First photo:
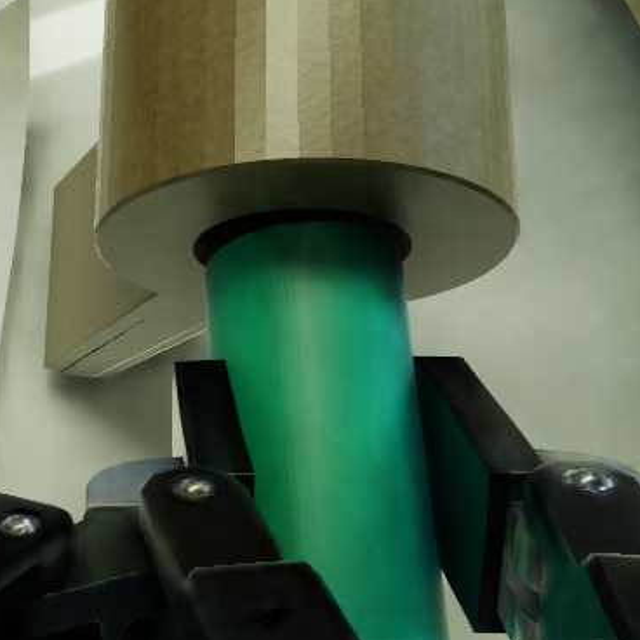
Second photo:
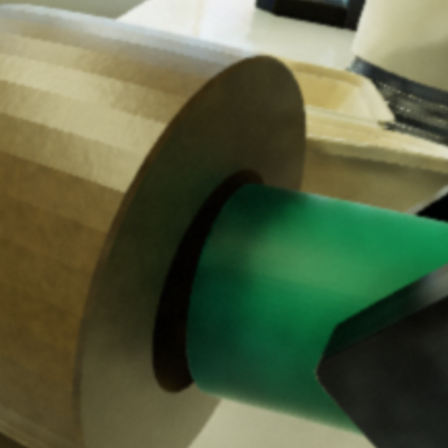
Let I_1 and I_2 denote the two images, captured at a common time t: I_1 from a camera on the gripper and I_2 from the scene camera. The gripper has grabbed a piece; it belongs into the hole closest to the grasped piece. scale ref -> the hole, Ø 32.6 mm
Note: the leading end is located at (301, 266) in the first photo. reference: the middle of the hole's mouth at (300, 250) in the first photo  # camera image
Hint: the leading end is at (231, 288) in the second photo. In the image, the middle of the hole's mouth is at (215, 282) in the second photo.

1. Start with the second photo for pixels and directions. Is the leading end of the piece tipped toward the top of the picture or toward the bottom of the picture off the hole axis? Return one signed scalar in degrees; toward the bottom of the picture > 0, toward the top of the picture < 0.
+7
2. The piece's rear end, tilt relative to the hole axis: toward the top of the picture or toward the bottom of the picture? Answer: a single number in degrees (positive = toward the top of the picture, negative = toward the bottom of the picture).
+7
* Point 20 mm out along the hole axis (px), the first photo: (302, 378)
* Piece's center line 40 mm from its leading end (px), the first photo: (327, 528)
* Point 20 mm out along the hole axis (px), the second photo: (349, 334)
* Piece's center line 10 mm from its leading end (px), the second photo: (301, 305)
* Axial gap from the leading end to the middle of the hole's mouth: 3 mm
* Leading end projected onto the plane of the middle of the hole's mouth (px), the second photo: (215, 282)
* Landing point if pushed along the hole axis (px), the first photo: (301, 250)
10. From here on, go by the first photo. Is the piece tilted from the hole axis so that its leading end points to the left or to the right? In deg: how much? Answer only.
Left, 5°
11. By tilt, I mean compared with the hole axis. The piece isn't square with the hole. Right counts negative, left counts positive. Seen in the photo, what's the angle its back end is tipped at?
-5°
